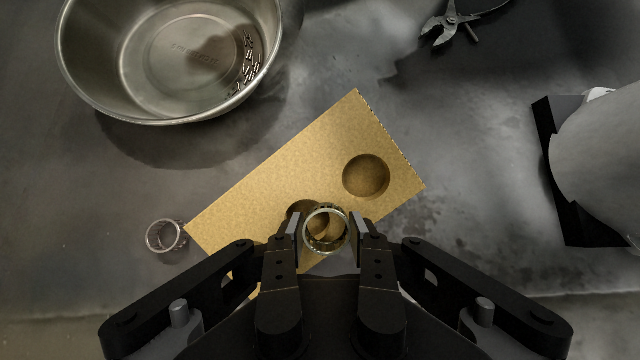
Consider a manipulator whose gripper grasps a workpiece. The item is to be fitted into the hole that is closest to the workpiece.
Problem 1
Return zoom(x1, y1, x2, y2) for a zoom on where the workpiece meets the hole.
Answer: zoom(250, 160, 410, 320)
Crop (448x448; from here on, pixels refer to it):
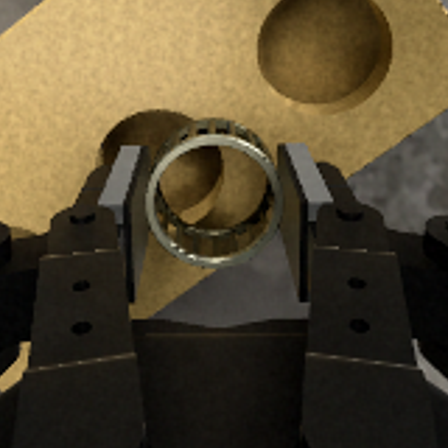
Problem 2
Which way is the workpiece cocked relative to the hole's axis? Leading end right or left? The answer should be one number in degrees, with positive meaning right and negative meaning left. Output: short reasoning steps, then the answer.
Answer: Leading end at [213, 178]
10 mm back along its center line: [213, 191]
If it were straight, that would be at [213, 193]
The difference has a component of 0.0 px left
At about 3.97 px/mm, that's 0.0 / 3.97 = 0.0 mm
Its tail end leans asin(0.0 / 10) = 0° that way
Answer: 0
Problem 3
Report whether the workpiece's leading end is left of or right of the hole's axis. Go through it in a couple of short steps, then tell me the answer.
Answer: Leading end at [213, 178], hole at [159, 171]
Gap along the axis ≈ 1.8 mm
Pushed straight in, it lands at [213, 175]
Its miss has a component of 54.0 px right
Scale that way ≈ 3.68 px/mm
Offset = 54.0 / 3.68 = 14.7 mm
Answer: right
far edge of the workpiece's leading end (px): [207, 237]
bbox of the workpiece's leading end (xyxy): [151, 117, 275, 236]
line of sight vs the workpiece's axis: 19°
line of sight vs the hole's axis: 22°
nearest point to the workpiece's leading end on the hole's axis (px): [158, 174]
